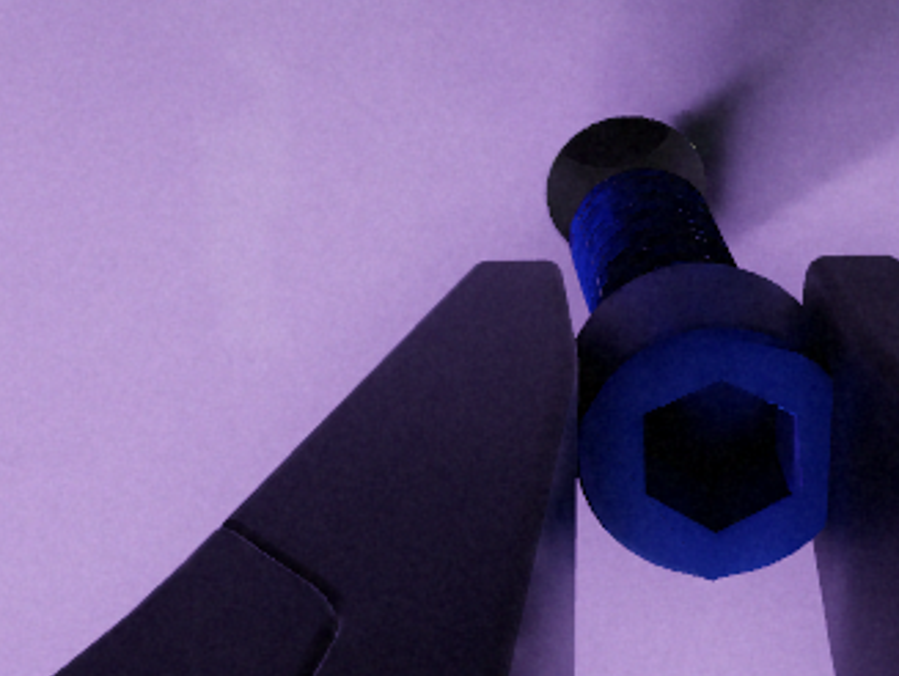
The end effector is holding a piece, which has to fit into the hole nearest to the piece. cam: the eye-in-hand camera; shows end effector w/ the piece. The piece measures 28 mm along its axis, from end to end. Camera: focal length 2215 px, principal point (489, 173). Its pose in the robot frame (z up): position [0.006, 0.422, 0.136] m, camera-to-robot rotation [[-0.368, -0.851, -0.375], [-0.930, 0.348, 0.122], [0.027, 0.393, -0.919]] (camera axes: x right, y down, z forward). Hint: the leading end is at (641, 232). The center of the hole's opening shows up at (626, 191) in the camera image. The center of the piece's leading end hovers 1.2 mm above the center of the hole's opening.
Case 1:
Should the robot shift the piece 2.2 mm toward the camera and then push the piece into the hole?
No. Swing the piece's rear end 4° away from the camera, pivoting on its leading end. Then make that move, and guide it straight in.
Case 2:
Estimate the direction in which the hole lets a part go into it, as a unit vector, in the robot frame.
[0.00, 0.00, -1.00]
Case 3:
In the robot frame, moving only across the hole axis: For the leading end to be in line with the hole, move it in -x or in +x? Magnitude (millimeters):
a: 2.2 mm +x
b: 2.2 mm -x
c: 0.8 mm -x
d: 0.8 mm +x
a
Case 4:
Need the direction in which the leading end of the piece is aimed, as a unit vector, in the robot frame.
[-0.06, 0.02, -1.00]
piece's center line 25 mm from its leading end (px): (685, 426)
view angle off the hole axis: 24°
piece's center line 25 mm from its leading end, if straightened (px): (688, 456)
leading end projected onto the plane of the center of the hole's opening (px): (639, 224)
